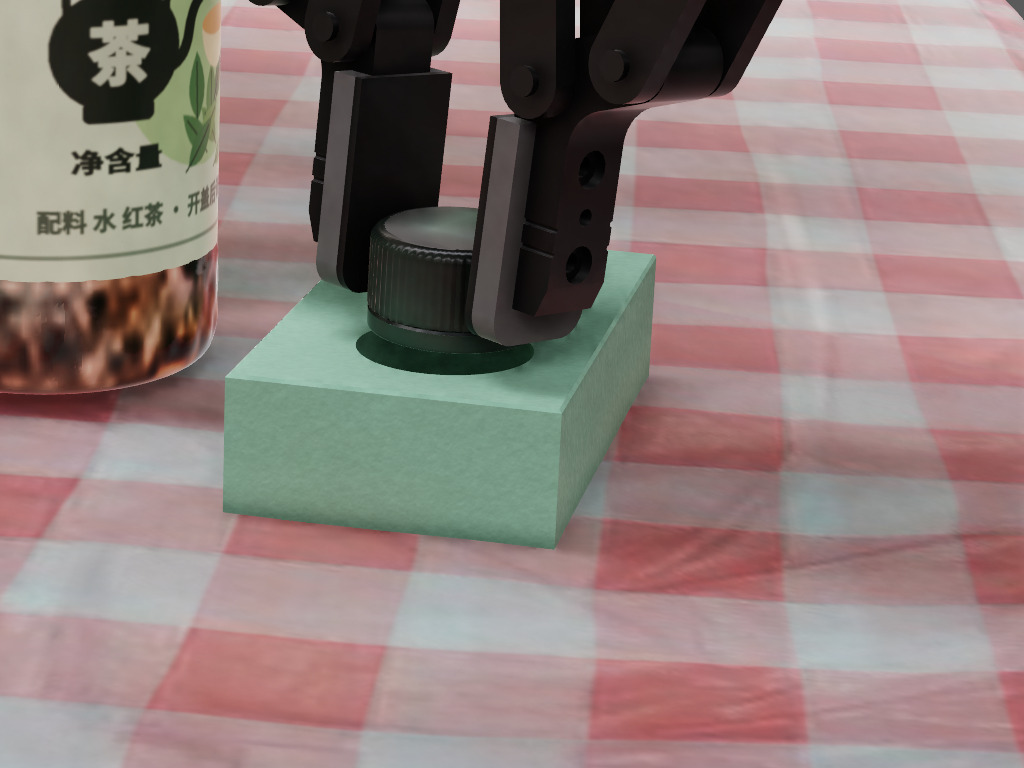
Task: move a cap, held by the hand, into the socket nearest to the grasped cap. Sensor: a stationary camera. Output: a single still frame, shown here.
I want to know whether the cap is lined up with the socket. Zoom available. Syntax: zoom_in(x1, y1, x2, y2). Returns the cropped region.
zoom_in(300, 160, 630, 490)
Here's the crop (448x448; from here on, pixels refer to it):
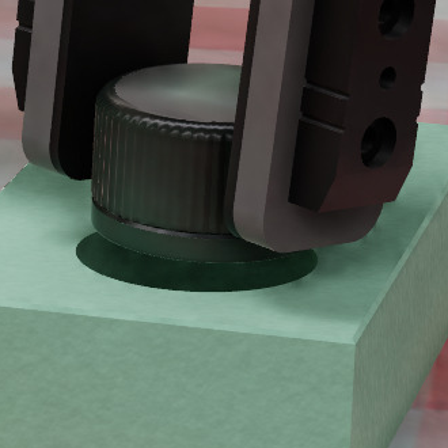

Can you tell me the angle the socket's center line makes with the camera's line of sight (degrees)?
73

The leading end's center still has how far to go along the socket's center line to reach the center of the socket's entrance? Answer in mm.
3.6 mm

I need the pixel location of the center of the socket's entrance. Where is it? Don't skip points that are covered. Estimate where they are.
(196, 254)

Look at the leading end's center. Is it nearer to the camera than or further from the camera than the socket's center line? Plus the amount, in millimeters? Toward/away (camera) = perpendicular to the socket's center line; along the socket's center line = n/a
1.1 mm further

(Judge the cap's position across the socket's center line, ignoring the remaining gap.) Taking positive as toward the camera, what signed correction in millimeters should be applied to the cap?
+1.1 mm

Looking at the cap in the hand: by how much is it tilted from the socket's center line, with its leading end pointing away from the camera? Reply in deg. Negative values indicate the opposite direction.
1

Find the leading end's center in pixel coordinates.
(208, 225)

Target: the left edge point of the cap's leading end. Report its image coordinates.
(90, 219)

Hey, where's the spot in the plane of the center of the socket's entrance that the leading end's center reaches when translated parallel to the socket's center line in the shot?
(207, 252)
